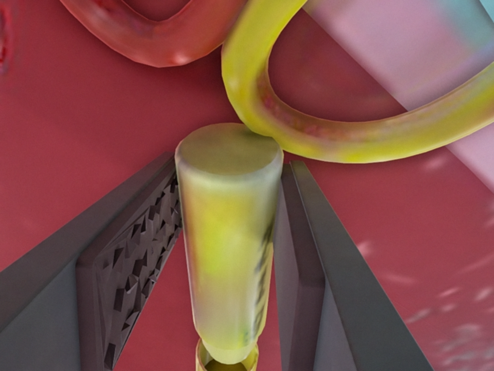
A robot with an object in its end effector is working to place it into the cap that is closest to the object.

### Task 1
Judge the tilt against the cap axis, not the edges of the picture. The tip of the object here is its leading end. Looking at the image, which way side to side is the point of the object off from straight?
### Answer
Right

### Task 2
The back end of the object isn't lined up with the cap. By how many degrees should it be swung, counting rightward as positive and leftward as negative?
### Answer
+3°

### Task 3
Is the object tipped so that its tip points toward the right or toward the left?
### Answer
Its tip points toward the right.

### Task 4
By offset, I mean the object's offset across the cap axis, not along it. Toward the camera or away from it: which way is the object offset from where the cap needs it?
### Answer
Toward

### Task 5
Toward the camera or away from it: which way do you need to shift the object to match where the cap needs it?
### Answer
Away

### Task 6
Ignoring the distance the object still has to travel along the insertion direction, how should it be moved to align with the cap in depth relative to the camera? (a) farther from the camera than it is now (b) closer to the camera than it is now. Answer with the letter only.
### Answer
a
